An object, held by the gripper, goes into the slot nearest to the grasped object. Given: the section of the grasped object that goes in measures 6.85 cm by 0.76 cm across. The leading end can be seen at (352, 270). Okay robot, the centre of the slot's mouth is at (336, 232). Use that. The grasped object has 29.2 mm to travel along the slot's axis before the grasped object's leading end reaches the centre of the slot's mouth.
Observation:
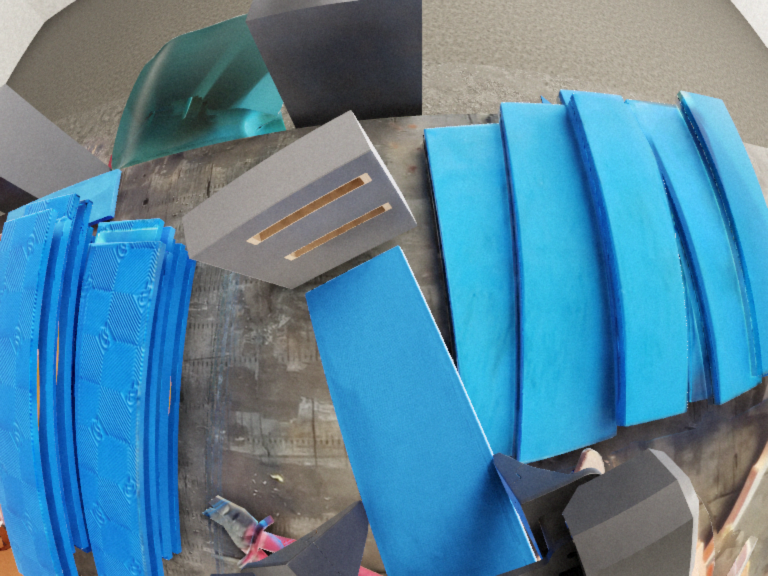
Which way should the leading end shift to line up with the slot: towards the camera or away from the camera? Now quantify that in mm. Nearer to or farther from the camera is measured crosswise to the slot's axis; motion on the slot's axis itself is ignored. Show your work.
Leading end at (352, 270), slot at (336, 232)
Gap along the axis ≈ 29.2 mm
Pushed straight in, it lands at (336, 231)
Its miss has a component of 1.2 px towards the camera
Scale that way ≈ 0.63 px/mm
Offset = 1.2 / 0.63 = 1.9 mm
Answer: 1.9 mm away

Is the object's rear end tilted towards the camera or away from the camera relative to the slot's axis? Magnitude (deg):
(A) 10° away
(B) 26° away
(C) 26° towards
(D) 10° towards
D

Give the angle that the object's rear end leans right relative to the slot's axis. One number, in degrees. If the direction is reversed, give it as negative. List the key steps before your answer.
Leading end at (352, 270)
50 mm back along its center line: (377, 343)
If it were straight, that would be at (382, 344)
The difference has a component of 4.3 px left
At about 1.71 px/mm, that's 4.3 / 1.71 = 2.5 mm
Its rear end leans asin(2.5 / 50) = 3° that way, so its leading end points right
Answer: -3

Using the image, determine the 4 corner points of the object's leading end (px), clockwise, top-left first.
(304, 291), (398, 244), (402, 249), (310, 294)

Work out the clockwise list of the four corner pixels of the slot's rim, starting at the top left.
(289, 254), (382, 205), (385, 210), (296, 257)

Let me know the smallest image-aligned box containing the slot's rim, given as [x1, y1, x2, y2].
[289, 205, 385, 257]

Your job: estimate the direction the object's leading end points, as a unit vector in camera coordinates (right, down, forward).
[-0.32, -0.85, 0.41]

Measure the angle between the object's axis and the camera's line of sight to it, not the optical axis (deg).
61

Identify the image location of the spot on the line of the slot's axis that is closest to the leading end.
(352, 271)
